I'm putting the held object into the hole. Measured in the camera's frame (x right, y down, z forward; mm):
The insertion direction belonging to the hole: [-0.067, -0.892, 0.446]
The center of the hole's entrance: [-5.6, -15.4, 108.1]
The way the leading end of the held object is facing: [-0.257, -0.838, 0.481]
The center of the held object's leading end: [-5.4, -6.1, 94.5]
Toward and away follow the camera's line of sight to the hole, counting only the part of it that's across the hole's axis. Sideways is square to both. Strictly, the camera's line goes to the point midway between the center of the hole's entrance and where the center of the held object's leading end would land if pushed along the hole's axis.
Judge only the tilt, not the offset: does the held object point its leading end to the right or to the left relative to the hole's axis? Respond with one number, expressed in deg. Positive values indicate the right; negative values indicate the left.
-11.0

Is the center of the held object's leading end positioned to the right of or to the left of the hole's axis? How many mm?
0.9 mm left

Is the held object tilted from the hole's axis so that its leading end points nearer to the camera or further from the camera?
further

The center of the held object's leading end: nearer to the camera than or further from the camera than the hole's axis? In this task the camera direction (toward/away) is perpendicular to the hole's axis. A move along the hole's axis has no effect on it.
nearer
